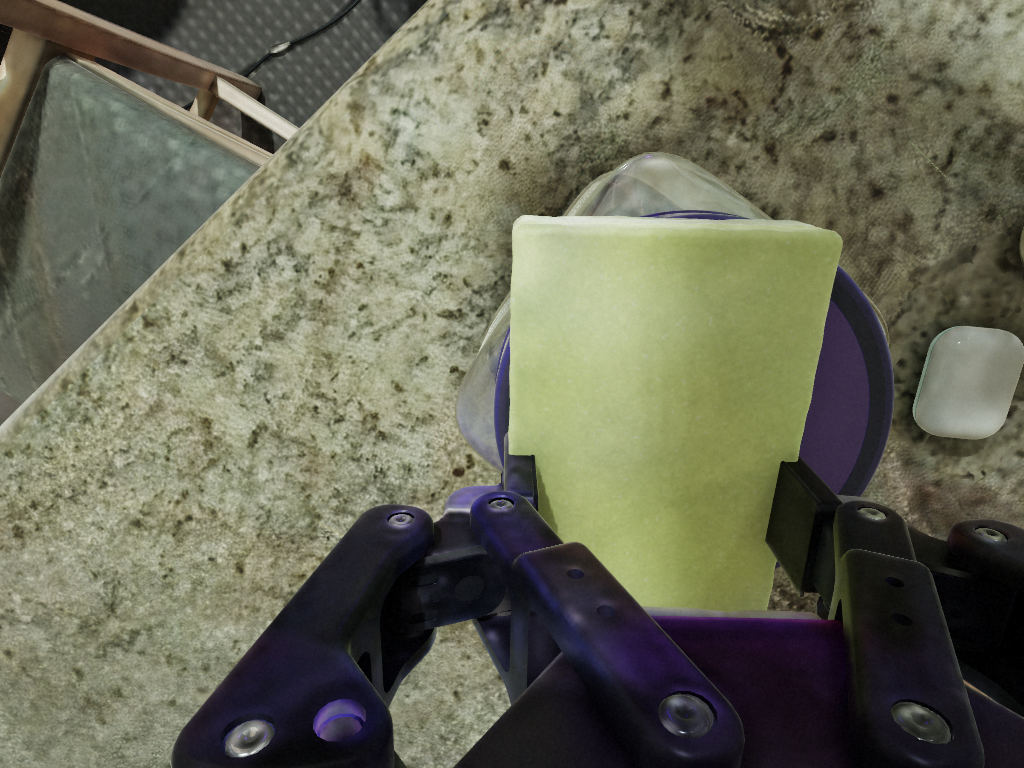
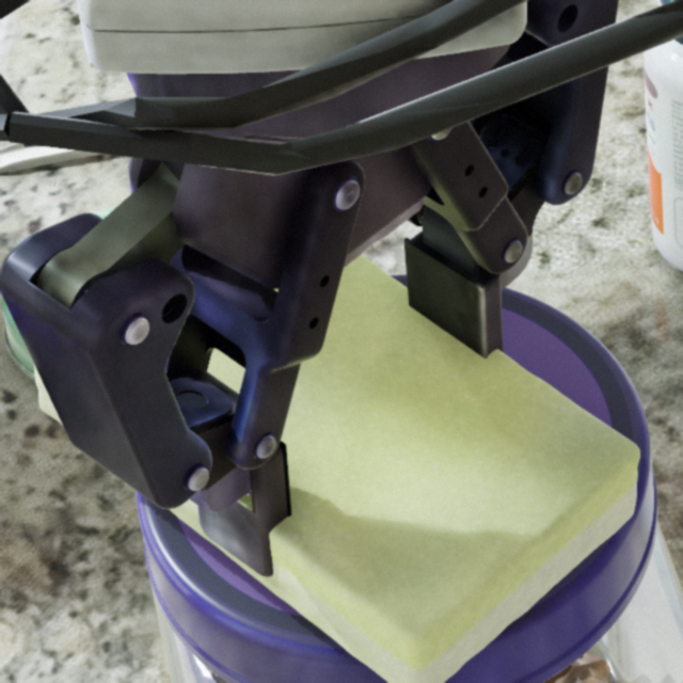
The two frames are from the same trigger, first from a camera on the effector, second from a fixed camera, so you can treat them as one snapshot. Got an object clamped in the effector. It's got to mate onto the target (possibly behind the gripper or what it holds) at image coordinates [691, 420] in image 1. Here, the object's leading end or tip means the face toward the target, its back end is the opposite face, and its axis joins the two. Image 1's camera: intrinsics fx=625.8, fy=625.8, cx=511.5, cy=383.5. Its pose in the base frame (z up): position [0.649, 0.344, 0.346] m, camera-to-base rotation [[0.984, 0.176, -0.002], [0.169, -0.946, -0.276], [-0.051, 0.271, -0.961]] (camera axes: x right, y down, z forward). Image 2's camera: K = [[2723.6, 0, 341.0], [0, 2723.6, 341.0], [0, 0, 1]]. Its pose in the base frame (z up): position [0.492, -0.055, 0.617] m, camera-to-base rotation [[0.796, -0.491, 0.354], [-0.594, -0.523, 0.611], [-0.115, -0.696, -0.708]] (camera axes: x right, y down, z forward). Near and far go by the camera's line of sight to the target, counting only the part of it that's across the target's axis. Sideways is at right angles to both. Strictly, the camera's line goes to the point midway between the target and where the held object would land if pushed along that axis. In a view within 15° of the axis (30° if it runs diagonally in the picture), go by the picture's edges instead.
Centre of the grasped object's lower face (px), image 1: (637, 436)
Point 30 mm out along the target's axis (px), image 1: (719, 461)
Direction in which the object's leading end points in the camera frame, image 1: [0.02, -0.37, 0.93]
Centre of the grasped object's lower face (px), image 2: (331, 458)
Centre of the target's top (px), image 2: (389, 449)
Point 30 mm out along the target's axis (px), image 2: (375, 354)
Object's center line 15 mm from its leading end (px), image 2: (329, 413)
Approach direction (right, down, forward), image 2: [0.11, 0.70, 0.71]
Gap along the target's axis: 12.5 mm
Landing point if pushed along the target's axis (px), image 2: (338, 496)
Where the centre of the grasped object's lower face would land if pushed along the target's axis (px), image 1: (631, 421)
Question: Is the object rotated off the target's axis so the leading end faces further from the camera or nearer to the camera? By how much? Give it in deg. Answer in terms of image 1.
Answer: 6° nearer
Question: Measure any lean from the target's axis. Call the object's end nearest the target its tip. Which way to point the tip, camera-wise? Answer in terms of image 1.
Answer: Away from the camera.
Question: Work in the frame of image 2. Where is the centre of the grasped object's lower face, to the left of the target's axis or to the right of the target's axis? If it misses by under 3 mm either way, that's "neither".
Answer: Left
